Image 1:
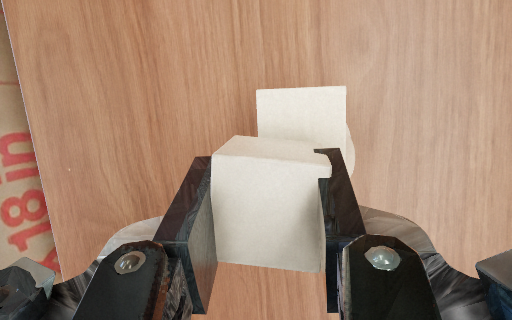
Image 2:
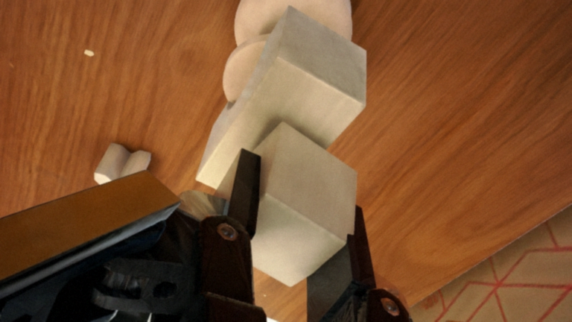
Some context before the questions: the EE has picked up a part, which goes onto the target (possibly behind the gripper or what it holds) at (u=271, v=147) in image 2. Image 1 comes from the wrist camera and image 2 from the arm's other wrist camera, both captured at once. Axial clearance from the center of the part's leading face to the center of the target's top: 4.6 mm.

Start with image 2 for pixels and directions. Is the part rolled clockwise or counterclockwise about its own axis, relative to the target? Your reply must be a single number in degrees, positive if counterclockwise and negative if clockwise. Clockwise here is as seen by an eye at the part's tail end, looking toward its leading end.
-7
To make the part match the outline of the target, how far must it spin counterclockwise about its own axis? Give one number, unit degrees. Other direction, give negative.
7
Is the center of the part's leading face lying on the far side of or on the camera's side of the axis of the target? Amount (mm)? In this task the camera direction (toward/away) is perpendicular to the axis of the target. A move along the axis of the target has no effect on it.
far side, 3.6 mm
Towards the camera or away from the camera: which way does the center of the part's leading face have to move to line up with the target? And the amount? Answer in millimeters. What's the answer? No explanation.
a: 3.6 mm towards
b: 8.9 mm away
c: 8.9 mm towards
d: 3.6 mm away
a
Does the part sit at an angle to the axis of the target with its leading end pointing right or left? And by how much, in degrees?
right, 1 deg
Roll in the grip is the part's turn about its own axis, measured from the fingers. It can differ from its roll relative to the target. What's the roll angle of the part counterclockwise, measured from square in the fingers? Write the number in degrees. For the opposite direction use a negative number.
-8
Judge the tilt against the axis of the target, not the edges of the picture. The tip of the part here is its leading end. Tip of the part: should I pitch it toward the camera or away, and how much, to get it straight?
Toward, 2°
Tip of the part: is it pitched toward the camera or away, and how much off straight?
Away, 2°
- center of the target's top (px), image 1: [301, 178]
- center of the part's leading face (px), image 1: [274, 180]
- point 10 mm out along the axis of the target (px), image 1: [301, 186]
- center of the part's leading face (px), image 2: [293, 170]
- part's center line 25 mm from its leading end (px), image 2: [280, 232]
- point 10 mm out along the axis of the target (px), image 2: [266, 170]
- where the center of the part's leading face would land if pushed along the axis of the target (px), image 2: [295, 160]
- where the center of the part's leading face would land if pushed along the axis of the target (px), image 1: [275, 177]
